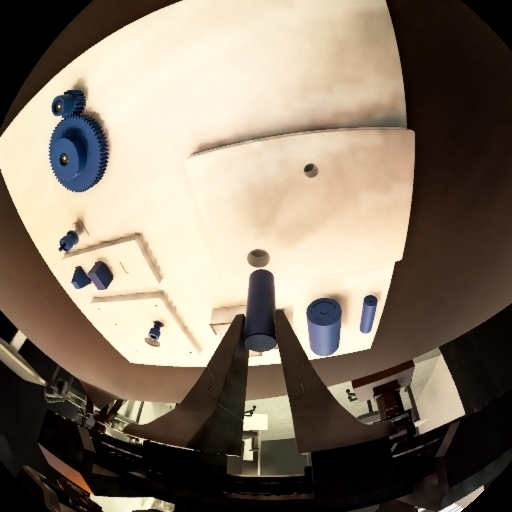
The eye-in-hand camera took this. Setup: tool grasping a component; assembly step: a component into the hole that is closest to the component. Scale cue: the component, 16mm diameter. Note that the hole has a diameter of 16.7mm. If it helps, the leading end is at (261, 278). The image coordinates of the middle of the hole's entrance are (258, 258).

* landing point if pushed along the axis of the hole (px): (261, 254)
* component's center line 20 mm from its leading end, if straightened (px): (261, 302)

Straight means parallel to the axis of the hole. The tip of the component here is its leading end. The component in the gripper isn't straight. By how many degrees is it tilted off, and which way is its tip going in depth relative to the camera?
2°, tip away from the camera

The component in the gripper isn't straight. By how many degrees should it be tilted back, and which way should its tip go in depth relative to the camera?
2°, tip toward the camera
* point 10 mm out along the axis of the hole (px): (258, 267)
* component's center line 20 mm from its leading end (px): (261, 301)

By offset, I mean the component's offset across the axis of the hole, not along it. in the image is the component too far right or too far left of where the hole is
too far right

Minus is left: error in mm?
2.4 mm
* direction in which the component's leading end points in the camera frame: [0.03, -0.55, 0.83]

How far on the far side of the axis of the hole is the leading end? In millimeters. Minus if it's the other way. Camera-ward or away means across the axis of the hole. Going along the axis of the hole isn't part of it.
-3.5
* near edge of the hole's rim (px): (258, 249)
